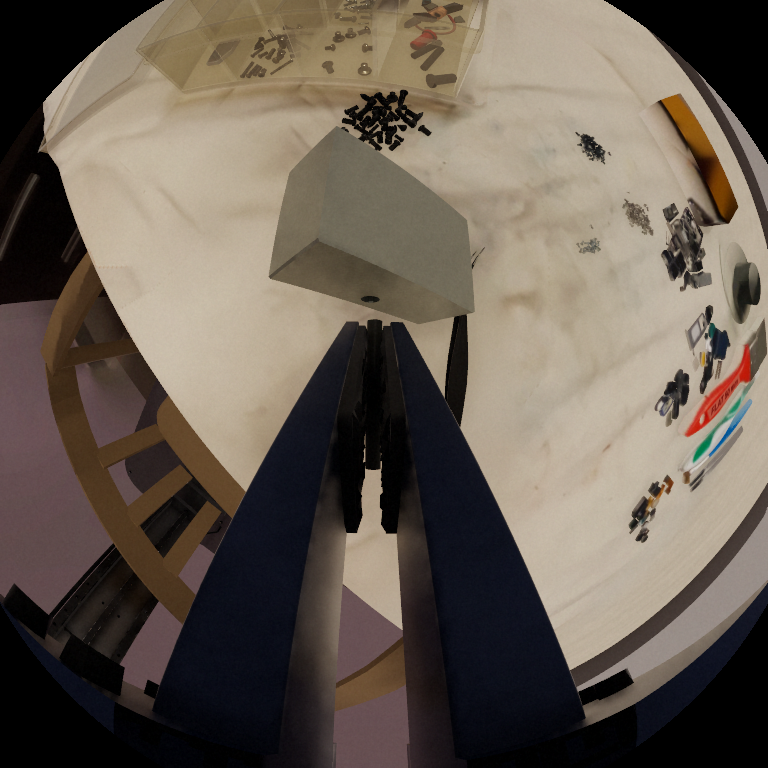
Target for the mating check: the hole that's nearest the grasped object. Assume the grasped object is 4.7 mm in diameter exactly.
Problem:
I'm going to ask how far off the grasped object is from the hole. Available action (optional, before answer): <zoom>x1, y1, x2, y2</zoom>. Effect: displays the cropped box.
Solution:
<zoom>290, 260, 450, 420</zoom>
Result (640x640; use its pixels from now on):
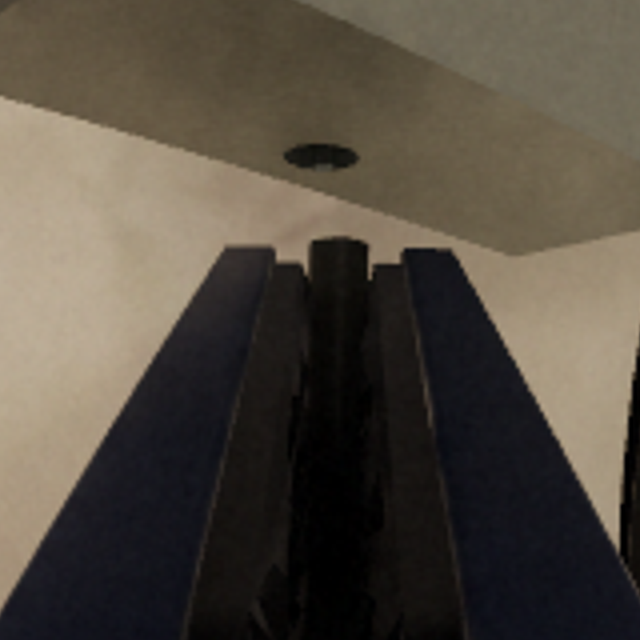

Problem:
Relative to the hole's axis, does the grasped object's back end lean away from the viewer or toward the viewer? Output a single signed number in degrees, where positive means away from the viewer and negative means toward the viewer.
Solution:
1

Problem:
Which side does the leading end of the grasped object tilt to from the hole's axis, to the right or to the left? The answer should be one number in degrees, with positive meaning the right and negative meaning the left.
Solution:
-1

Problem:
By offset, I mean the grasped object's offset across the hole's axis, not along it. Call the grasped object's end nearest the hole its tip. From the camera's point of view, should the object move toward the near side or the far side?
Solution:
Toward the near side.
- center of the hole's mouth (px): (321, 157)
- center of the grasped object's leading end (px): (339, 245)
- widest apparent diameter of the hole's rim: 76 px
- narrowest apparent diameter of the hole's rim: 27 px
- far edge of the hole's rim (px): (321, 170)
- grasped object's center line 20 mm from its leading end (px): (335, 502)
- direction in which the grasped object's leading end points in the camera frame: [0.01, -1.00, 0.08]
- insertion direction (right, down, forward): [0.02, -1.00, 0.09]

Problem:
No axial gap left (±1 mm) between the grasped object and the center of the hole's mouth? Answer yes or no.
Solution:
no
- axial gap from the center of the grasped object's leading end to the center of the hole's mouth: 6 mm
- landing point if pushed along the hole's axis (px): (341, 176)
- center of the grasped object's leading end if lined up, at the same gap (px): (318, 229)
